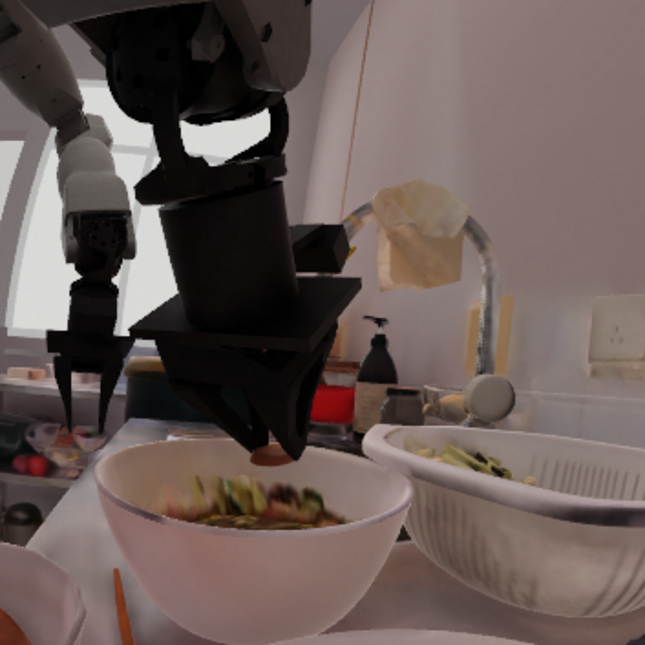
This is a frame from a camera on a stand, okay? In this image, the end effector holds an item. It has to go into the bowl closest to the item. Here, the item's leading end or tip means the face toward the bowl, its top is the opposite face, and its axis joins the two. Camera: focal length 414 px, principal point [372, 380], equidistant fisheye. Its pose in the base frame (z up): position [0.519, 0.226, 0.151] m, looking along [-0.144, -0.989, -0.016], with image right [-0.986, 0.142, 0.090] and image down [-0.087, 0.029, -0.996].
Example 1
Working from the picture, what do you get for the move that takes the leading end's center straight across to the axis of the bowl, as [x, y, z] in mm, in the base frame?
[11.2, 22.2, 0.0]
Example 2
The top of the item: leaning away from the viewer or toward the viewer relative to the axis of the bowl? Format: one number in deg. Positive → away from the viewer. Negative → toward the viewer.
0.6
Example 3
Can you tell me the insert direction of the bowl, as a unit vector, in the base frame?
[0.00, 0.00, -1.00]
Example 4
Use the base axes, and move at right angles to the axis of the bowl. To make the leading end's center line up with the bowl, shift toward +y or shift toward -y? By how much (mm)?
Unclear from this view: probably between 19.0 mm +y and 35.0 mm +y. A closer look or another angle would help.
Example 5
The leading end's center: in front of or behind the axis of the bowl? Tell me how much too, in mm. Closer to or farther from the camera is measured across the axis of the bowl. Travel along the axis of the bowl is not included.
Unclear from this view: probably between 17.0 mm behind and 34.0 mm behind. I'd look again from closer, or from another side.
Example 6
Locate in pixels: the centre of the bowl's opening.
[253, 470]
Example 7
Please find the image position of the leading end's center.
[277, 458]
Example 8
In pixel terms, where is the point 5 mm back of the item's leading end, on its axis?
[277, 450]
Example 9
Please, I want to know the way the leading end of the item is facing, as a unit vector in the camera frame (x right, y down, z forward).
[-0.09, 1.00, 0.00]
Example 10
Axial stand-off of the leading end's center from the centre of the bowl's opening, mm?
3.1 mm
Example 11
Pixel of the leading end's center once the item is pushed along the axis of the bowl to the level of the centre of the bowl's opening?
[276, 463]
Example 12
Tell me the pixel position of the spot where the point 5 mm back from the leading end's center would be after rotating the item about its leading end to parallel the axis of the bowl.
[277, 450]
